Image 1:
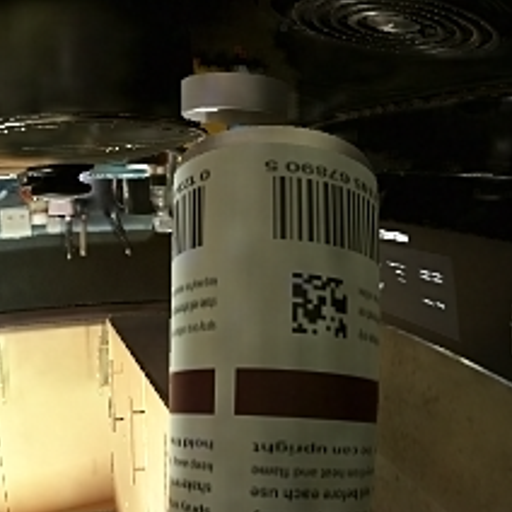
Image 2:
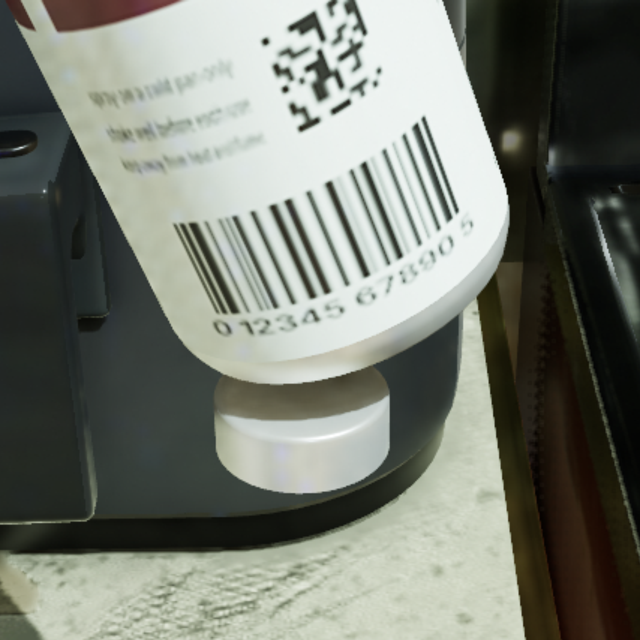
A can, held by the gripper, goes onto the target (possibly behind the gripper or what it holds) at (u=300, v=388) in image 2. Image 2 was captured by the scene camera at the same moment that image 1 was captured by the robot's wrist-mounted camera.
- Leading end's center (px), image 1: (275, 165)
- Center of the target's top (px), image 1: (234, 118)
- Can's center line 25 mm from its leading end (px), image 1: (276, 251)
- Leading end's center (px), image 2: (344, 279)
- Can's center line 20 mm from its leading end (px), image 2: (297, 169)
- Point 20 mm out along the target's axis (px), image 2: (297, 268)
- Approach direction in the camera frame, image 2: [0.08, 0.86, 0.51]
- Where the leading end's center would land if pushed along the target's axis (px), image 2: (344, 342)
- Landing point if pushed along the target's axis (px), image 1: (276, 126)
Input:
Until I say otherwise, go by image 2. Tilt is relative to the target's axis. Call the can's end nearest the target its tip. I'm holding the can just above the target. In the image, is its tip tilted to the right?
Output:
Yes
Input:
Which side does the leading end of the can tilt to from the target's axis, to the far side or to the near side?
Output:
Far side
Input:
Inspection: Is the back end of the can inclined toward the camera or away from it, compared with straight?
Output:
The back end is inclined 5° toward the camera.
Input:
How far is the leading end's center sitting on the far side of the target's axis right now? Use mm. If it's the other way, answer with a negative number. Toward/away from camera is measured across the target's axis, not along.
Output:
13.2
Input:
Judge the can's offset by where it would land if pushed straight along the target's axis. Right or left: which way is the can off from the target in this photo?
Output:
It's off to the right.
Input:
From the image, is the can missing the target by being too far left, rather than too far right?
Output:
No
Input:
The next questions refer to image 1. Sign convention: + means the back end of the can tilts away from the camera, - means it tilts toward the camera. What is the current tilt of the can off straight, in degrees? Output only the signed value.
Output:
-20
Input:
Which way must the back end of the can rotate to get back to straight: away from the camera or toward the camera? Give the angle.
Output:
Away from the camera, 20°
